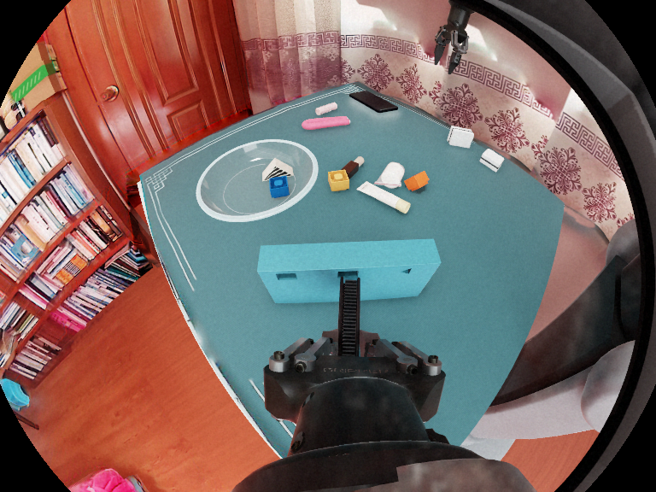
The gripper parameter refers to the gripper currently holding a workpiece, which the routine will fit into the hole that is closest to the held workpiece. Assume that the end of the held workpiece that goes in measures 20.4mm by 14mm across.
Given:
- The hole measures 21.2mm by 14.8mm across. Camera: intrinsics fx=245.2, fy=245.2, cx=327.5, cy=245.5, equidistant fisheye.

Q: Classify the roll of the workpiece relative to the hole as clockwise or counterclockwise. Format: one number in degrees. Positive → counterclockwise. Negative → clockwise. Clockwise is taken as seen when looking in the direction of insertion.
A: -1
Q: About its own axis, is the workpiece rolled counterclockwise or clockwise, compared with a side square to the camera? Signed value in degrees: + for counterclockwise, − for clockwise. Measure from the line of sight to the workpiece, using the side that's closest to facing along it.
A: -4
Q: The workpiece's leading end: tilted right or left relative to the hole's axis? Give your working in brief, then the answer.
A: Leading end at [349, 279]
50 mm back along its center line: [348, 326]
If it were straight, that would be at [353, 325]
The difference has a component of 5.2 px left
At about 1.05 px/mm, that's 5.2 / 1.05 = 5.0 mm
Its back end leans asin(5.0 / 50) = 6° that way, so its leading end points right
Answer: Right
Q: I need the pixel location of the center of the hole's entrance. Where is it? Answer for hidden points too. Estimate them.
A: [347, 274]
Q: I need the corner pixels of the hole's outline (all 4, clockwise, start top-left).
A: [337, 271], [358, 270], [357, 277], [337, 278]
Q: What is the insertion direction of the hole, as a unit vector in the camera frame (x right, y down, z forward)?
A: [-0.03, -0.82, 0.57]
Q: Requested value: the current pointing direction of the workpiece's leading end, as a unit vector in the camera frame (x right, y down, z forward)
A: [0.07, -0.83, 0.56]
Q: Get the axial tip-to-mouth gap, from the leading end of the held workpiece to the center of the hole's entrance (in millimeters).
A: 4.0 mm
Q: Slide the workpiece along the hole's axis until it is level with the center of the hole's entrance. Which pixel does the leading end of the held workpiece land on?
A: [349, 276]
